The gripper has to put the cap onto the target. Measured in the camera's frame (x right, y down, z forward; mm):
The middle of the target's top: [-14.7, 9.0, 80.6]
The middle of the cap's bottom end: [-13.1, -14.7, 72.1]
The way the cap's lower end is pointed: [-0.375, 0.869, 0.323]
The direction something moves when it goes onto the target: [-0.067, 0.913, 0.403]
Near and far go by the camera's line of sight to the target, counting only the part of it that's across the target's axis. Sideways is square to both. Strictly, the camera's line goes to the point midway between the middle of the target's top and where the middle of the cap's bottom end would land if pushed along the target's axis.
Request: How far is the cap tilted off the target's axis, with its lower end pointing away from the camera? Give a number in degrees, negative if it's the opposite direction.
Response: -0.2
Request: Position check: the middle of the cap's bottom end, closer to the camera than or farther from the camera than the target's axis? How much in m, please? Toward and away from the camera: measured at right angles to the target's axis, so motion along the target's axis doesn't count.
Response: 0.0018 m farther
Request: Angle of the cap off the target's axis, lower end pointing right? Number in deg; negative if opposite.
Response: -18.5
